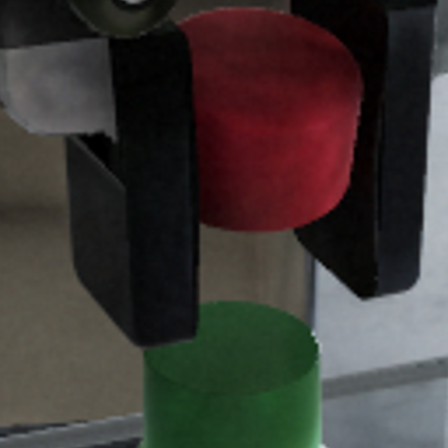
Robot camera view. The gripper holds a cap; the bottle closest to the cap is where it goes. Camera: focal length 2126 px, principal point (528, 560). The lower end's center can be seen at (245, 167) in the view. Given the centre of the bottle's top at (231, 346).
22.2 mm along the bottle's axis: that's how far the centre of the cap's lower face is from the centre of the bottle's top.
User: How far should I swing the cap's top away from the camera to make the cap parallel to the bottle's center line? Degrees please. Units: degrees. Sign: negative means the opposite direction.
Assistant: 9

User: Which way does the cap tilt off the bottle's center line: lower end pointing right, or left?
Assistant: left

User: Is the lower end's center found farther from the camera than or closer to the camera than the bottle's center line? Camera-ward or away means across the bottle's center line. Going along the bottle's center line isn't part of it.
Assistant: farther
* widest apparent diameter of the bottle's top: 177 px
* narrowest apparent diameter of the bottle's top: 95 px
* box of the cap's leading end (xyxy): [140, 104, 348, 234]
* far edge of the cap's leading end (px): (246, 104)
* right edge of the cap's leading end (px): (350, 175)
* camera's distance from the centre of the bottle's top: 25.8 cm
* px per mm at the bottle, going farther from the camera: 4.5
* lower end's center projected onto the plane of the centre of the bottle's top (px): (244, 331)
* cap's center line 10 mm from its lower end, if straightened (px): (245, 86)
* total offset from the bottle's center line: 3.6 mm
